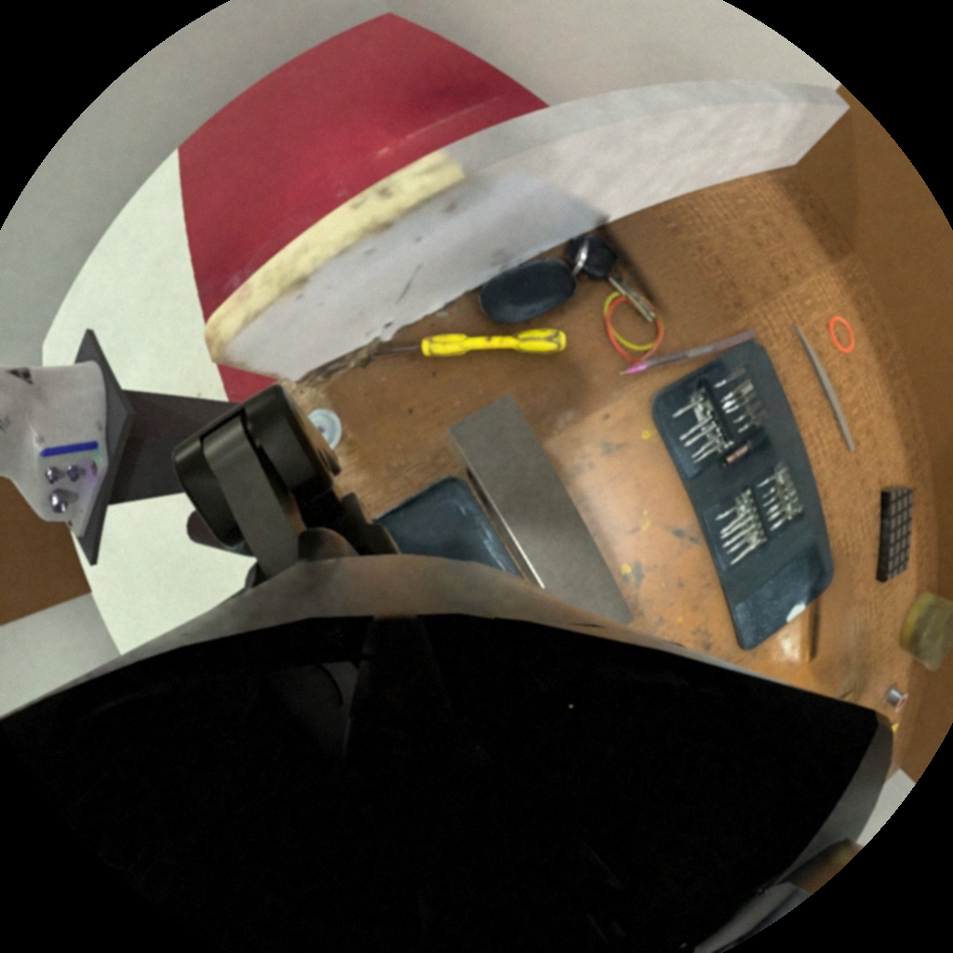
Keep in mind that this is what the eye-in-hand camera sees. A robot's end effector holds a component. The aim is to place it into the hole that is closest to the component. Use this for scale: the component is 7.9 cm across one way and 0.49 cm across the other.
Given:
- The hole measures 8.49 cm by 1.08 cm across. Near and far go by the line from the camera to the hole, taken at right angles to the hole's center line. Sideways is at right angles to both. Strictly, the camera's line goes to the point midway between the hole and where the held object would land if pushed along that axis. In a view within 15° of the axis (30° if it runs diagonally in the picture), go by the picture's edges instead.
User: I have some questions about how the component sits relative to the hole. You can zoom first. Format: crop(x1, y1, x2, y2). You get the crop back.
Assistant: crop(330, 360, 620, 650)
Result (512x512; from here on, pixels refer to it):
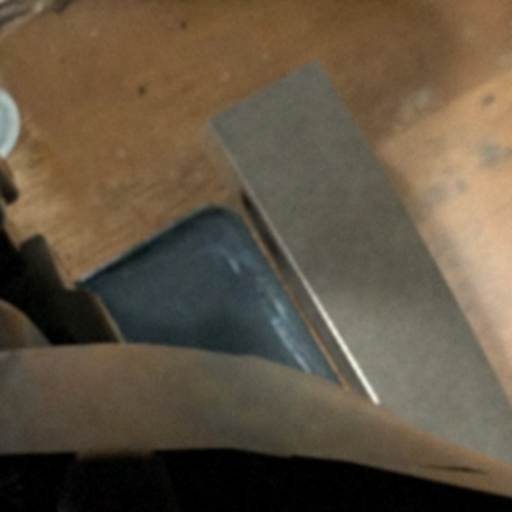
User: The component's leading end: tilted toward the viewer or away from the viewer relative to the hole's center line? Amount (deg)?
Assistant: Toward, 0.1°
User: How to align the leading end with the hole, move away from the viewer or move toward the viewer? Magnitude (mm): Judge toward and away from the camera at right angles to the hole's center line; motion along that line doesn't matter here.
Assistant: Away, 2.8 mm
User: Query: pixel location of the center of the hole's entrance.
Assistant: (321, 328)
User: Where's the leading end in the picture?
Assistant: (303, 321)
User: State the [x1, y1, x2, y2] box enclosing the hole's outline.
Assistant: [240, 193, 403, 455]
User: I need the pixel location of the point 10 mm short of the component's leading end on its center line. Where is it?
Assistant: (271, 342)
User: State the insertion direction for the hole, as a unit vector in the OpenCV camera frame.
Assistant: [0.82, -0.51, 0.25]
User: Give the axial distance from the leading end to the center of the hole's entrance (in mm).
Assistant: 3.6 mm
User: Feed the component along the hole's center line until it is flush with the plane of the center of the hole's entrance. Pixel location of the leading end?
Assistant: (314, 314)
